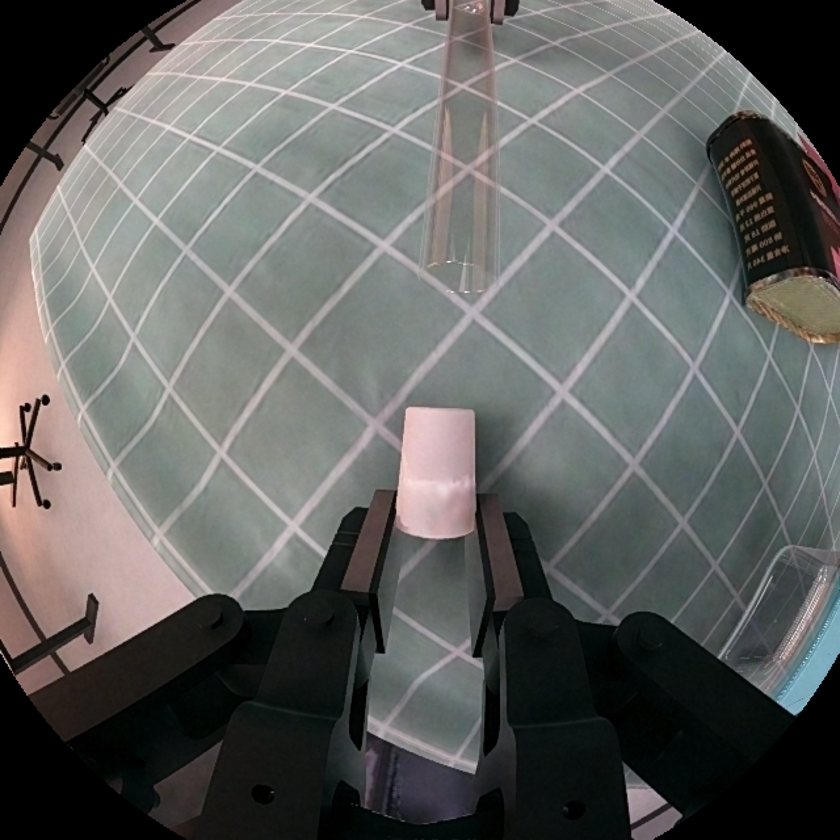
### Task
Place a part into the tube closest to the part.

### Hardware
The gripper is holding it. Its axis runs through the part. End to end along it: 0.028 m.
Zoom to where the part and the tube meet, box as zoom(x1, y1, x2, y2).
zoom(260, 140, 710, 590)
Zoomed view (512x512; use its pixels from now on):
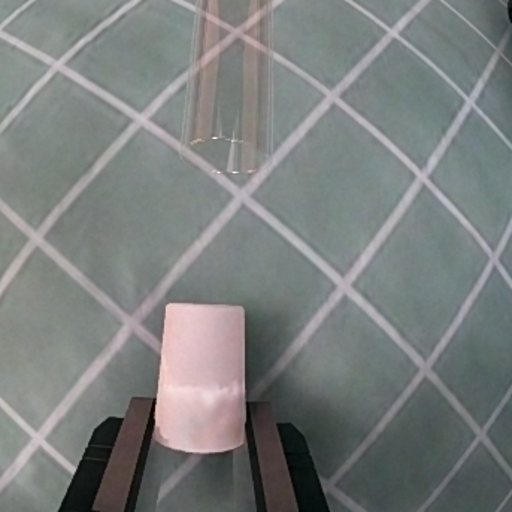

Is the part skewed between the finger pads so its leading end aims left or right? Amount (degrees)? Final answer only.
0°

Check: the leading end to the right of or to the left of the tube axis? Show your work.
Leading end at [205, 304], tube at [225, 159]
Gap along the axis ≈ 31.3 mm
Pushed straight in, it lands at [217, 159]
Its miss has a component of 8.6 px left
Scale that way ≈ 4.68 px/mm
Offset = 8.6 / 4.68 = 1.8 mm
Answer: Left

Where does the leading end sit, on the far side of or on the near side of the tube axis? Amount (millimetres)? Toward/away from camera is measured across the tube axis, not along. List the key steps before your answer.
Leading end at [205, 304], tube at [225, 159]
Gap along the axis ≈ 31.3 mm
Pushed straight in, it lands at [217, 159]
Its miss has a component of 0.5 px to the far side
Scale that way ≈ 1.74 px/mm
Offset = 0.5 / 1.74 = 0.3 mm
Answer: 0.3 mm to the far side

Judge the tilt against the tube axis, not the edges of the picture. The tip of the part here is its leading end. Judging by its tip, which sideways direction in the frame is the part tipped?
Left

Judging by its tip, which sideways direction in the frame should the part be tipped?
Right

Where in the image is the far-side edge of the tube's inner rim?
[224, 174]

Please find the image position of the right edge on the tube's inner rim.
[267, 164]

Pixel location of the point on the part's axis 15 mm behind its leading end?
[202, 377]

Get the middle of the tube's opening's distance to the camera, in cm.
8.3 cm

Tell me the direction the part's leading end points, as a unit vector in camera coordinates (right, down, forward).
[0.04, -1.00, -0.02]

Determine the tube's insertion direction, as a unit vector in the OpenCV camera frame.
[0.09, -1.00, -0.04]

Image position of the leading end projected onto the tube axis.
[214, 305]

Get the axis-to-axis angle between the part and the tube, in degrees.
3
